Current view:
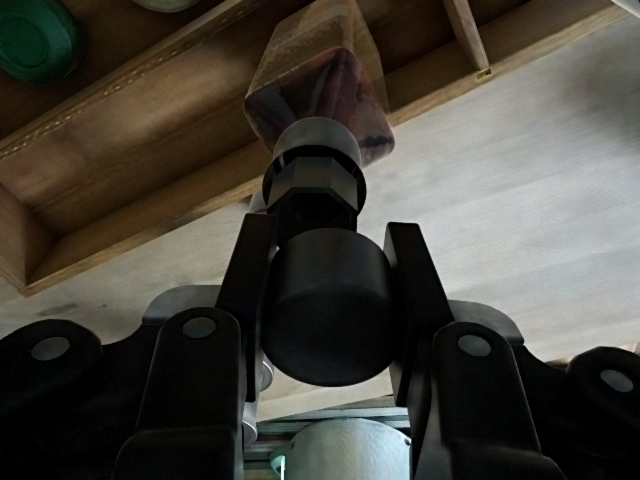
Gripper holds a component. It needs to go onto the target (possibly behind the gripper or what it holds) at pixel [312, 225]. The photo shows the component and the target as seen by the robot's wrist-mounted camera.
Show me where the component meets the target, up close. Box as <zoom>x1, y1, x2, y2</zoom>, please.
<zoom>170, 90, 460, 380</zoom>
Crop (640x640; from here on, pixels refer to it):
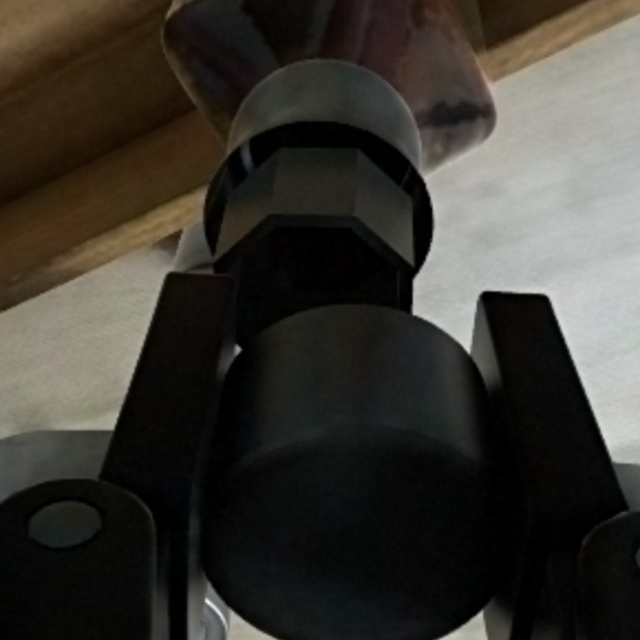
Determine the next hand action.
Swing the component's tail end 2 deg away from the viewer, pivoting on its leading end. Move the component 5 mm to the left and 5 mm toward the viewer. Then slide it straight on.
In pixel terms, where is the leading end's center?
[354, 417]
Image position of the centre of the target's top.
[313, 299]
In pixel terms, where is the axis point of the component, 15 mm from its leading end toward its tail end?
[354, 528]
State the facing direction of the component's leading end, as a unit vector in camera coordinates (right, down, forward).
[0.02, -0.57, 0.82]
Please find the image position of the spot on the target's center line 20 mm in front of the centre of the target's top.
[301, 428]
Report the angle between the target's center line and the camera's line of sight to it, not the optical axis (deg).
36 deg
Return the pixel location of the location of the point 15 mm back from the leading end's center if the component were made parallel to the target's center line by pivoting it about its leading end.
[350, 532]
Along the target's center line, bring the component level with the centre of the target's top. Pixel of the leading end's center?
[356, 338]
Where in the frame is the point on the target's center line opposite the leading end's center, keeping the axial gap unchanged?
[306, 377]
